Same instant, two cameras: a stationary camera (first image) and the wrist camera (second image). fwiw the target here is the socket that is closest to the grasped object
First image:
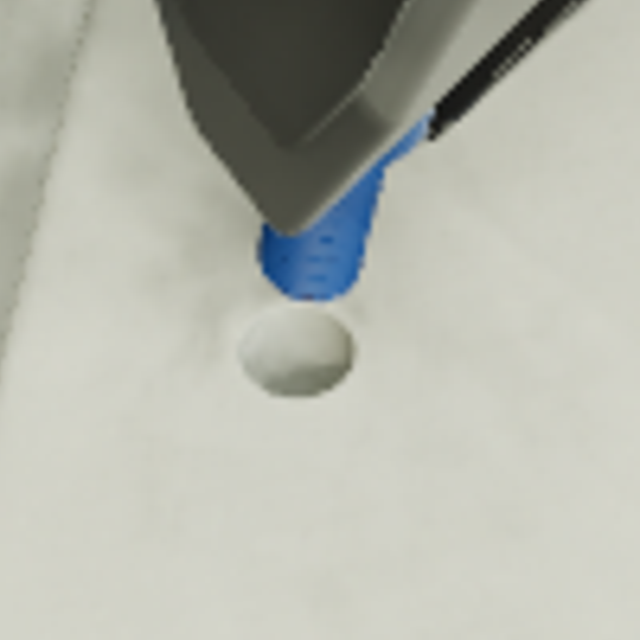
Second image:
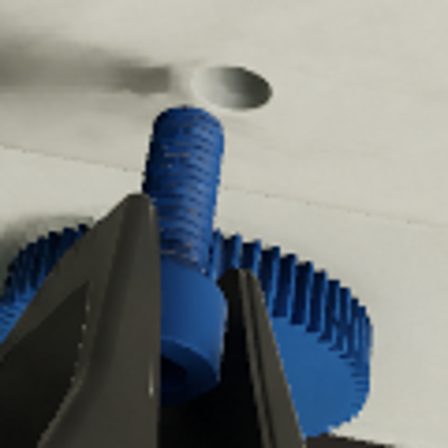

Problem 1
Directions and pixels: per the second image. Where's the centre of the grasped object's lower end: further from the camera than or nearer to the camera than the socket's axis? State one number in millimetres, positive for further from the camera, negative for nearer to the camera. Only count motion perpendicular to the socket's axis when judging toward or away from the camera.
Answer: 0
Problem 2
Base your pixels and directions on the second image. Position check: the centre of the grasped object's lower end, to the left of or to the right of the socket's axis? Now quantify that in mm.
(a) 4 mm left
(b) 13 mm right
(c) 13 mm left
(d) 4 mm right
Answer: a
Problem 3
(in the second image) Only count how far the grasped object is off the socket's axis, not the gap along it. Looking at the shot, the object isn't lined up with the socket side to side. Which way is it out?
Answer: Left
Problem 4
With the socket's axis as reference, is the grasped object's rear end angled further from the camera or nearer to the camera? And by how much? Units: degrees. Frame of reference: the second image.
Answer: 7.8 deg nearer
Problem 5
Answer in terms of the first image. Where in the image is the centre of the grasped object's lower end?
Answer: [307, 262]
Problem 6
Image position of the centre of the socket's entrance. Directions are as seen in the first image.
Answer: [296, 350]
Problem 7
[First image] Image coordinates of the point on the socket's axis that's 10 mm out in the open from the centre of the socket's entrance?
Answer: [297, 273]
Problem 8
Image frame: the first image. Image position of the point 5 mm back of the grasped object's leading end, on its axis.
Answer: [316, 225]
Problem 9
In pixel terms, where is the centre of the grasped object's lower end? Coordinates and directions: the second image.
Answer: [189, 130]
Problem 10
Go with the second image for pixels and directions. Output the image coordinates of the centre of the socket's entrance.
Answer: [231, 89]
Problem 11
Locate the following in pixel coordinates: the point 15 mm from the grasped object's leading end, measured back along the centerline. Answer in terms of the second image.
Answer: [170, 248]
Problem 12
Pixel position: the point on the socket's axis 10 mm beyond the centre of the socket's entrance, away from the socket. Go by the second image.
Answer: [219, 168]
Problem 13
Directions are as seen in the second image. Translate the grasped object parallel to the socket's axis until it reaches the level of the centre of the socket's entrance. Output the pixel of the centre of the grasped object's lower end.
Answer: [197, 82]
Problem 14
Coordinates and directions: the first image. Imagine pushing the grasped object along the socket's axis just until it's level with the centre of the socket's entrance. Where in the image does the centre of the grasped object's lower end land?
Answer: [307, 310]
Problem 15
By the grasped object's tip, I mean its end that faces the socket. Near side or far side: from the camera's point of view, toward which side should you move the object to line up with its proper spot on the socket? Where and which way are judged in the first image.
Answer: Near side
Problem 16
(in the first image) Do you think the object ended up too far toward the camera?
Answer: No
